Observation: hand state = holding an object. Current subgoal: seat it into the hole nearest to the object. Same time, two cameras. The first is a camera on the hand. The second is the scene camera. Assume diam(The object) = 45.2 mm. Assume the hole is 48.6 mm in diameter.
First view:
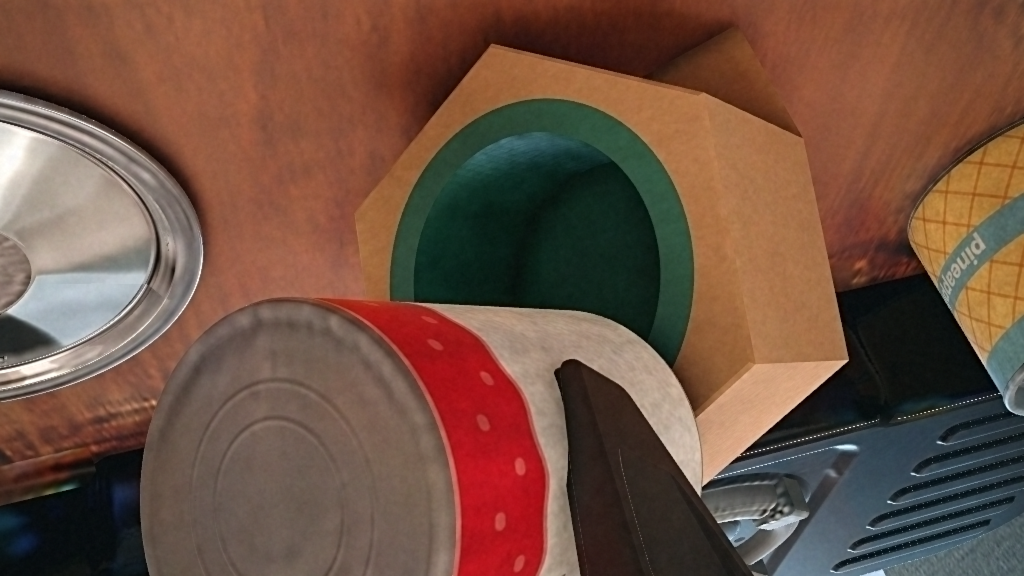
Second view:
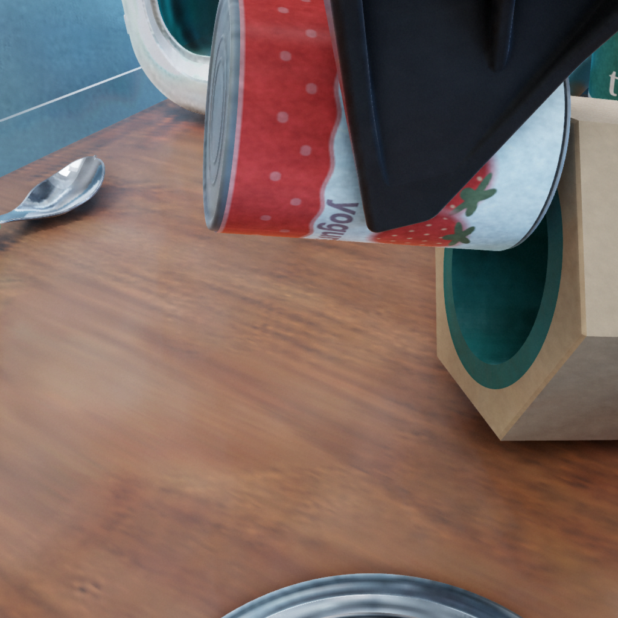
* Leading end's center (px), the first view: (568, 458)
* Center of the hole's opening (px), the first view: (527, 278)
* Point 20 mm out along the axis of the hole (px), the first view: (454, 272)
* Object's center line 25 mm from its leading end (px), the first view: (473, 475)
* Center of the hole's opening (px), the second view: (493, 259)
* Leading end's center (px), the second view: (513, 141)
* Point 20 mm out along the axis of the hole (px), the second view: (412, 255)
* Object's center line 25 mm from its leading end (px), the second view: (397, 129)
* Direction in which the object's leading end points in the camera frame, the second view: [0.97, 0.05, 0.22]
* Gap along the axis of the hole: 6 mm
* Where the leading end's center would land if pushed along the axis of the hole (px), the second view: (541, 143)
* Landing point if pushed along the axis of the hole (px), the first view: (589, 454)

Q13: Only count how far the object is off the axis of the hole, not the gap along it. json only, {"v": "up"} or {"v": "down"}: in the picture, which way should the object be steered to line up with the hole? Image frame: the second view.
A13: {"v": "down"}

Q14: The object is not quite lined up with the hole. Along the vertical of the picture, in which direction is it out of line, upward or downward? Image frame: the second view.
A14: Upward

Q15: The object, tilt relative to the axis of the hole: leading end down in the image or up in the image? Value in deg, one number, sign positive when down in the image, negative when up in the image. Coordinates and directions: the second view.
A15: 1

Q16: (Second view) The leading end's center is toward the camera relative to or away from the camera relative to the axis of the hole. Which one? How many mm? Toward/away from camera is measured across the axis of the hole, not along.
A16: Toward, 17 mm

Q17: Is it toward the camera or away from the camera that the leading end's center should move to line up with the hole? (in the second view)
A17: Away

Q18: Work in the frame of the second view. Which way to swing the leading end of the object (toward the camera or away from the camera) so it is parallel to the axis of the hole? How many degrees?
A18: 0 degrees

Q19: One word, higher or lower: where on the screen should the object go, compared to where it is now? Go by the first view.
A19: higher

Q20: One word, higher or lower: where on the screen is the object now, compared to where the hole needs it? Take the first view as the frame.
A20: lower
